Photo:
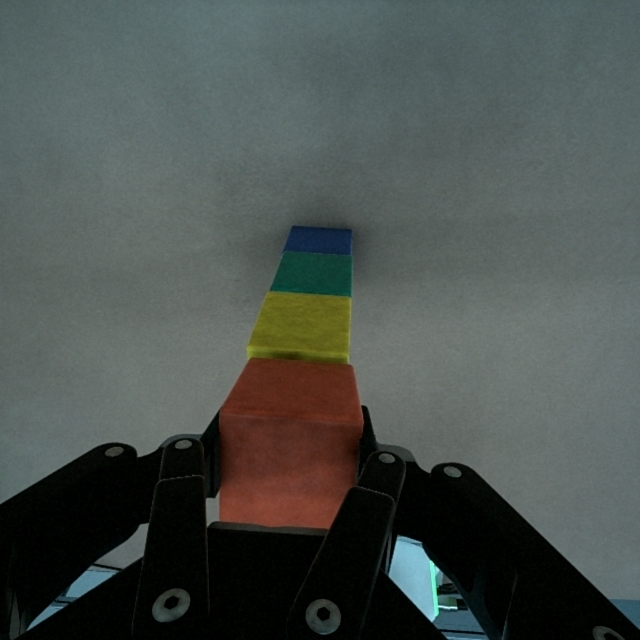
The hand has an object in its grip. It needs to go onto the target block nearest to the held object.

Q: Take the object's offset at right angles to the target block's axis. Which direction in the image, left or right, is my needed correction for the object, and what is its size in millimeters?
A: Left, 2.5 mm
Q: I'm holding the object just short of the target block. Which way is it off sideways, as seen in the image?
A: Right.
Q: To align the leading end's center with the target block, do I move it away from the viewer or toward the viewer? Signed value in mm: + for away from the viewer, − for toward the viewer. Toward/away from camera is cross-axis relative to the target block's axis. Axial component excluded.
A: 0.0
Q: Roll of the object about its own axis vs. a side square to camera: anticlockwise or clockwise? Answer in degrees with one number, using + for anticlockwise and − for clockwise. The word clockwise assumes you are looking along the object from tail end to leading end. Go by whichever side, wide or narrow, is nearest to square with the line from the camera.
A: 5
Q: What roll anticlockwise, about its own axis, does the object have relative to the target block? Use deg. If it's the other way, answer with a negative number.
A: -2
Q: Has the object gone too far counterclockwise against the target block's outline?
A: No
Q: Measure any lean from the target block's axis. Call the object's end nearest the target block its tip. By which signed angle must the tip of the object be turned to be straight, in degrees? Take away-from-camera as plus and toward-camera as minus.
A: -24°
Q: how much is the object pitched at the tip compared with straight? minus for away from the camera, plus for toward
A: -24°
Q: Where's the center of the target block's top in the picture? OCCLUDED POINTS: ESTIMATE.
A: (297, 386)
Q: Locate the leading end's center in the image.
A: (298, 407)
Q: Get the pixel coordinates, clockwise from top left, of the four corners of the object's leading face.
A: (249, 355), (353, 363), (344, 455), (247, 448)
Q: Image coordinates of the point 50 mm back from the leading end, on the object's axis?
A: (288, 474)
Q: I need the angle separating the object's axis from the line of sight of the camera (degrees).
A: 28°
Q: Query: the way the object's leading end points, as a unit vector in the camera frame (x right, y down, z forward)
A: [0.02, -0.25, 0.97]
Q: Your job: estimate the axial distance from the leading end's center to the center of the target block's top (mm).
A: 13.3 mm
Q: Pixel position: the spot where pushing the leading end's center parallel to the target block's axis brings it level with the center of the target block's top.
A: (302, 387)
